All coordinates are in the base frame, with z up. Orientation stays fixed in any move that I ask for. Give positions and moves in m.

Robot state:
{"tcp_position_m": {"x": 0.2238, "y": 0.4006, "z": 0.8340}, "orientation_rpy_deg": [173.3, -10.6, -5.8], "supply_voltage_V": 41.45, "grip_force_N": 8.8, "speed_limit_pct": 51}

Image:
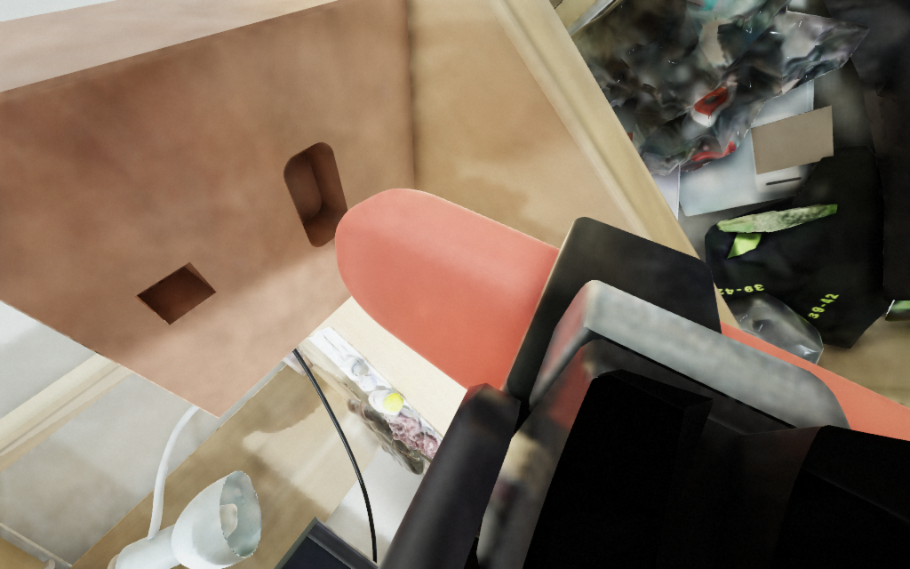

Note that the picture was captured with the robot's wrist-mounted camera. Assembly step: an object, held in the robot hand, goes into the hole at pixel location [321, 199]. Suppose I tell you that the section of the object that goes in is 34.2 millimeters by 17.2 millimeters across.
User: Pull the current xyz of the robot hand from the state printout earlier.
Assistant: {"x": 0.2238, "y": 0.4006, "z": 0.8340}
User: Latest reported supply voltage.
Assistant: 41.45 V
